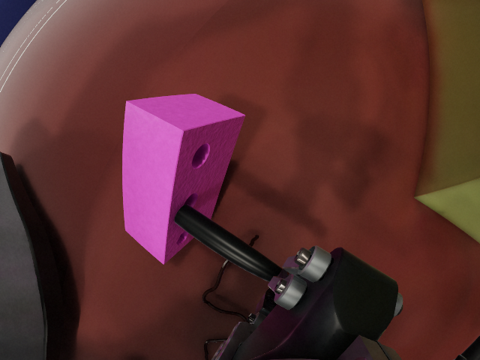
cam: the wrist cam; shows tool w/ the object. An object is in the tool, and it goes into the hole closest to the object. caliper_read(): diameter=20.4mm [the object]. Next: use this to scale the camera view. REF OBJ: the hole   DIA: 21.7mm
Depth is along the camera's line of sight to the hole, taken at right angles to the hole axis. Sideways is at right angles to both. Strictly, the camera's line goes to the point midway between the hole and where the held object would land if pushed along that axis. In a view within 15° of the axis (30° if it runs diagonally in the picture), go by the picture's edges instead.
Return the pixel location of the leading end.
(181, 213)
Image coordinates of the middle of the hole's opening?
(190, 203)
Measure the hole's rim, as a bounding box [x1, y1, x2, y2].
[182, 192, 197, 213]
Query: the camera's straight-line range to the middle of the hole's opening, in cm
19.1 cm
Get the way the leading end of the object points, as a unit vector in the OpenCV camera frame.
[-0.84, -0.50, 0.20]
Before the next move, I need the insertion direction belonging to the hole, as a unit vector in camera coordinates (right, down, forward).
[-0.84, -0.48, 0.25]
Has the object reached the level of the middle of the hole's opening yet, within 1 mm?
yes
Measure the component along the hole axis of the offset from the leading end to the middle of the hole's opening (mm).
1 mm
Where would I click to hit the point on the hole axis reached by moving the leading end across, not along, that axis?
(190, 203)
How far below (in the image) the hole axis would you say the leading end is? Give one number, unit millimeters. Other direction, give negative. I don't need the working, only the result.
12
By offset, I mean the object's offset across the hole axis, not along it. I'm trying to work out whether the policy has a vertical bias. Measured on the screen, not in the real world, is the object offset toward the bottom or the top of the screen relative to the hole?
Bottom
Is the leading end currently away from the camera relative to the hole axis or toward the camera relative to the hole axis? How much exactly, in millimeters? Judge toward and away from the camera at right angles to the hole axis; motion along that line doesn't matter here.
Unclear from this view: probably between 11 mm toward and 1 mm toward. I'd look again from closer, or from another side.
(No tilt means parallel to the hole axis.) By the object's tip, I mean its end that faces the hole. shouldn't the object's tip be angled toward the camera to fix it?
no
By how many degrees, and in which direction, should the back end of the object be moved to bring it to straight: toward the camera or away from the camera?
3°, toward the camera
